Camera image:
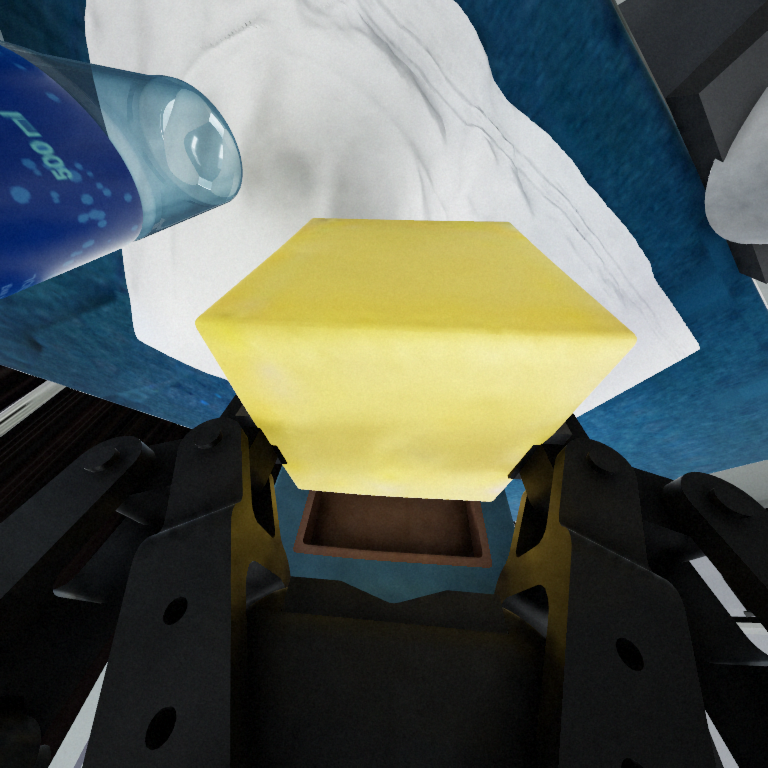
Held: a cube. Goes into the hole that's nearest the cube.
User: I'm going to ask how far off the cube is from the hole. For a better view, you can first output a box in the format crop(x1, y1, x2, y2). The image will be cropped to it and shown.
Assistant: crop(210, 170, 660, 620)
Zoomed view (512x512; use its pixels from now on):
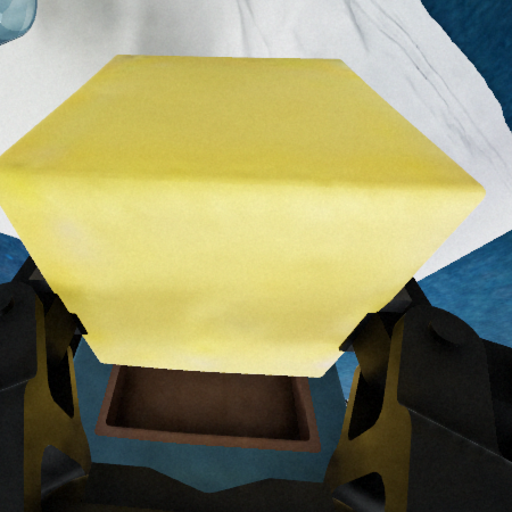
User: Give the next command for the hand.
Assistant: Shift the cube 8 mm to the near side. Then guide it straight in.
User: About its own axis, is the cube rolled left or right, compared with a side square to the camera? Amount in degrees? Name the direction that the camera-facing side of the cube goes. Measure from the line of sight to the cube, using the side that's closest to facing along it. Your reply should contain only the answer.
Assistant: 1° right
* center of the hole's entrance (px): [210, 337]
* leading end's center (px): [212, 283]
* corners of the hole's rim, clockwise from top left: [145, 269], [282, 277], [311, 443], [104, 426]
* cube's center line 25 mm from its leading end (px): [215, 238]
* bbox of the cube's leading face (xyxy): [99, 221, 322, 381]
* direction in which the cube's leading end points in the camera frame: [0.00, 0.70, 0.71]
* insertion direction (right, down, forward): [0.01, 0.71, 0.71]
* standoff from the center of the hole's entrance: 31 mm
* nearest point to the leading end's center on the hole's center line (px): [212, 299]
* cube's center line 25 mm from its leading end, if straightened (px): [214, 238]
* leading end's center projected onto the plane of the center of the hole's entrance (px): [210, 322]
